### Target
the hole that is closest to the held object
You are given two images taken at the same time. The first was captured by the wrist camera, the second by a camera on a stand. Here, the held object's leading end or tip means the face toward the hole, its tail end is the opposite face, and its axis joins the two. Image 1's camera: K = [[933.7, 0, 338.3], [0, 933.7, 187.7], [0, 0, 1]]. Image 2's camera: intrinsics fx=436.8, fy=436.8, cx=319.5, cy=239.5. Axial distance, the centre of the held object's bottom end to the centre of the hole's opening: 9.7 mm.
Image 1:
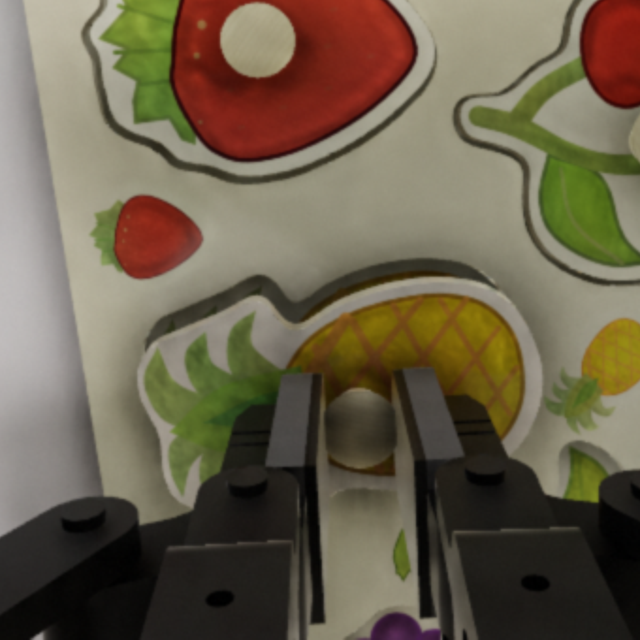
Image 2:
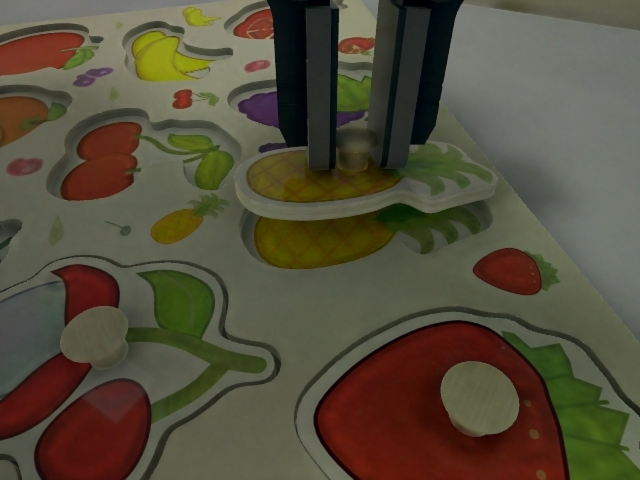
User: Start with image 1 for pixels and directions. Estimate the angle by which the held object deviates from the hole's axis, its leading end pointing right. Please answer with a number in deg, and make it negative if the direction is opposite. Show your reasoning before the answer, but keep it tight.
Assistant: Leading end at (343, 388)
10 mm back along its center line: (344, 411)
If it were straight, that would be at (348, 399)
The difference has a component of 3.4 px left
At about 6.14 px/mm, that's 3.4 / 6.14 = 0.6 mm
Its tail end leans asin(0.6 / 10) = 3° that way, so its leading end points right
Answer: 3
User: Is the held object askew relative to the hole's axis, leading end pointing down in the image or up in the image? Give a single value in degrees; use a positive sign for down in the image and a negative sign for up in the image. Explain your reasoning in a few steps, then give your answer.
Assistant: Leading end at (343, 388)
10 mm back along its center line: (344, 411)
If it were straight, that would be at (348, 399)
The difference has a component of 12.3 px down in the image
At about 6.2 px/mm, that's 12.3 / 6.2 = 2.0 mm
Its tail end leans asin(2.0 / 10) = 12° that way, so its leading end points up in the image
Answer: -12
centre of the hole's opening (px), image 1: (339, 377)
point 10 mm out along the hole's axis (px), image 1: (343, 387)
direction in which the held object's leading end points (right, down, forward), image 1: [-0.01, -0.17, 0.99]
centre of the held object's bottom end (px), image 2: (361, 182)
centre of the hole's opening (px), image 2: (361, 209)
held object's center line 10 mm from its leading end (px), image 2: (364, 147)
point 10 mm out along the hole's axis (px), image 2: (362, 181)
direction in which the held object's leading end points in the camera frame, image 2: [-0.01, 0.83, 0.56]
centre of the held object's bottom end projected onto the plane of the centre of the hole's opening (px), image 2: (360, 209)
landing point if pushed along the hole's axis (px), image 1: (339, 378)
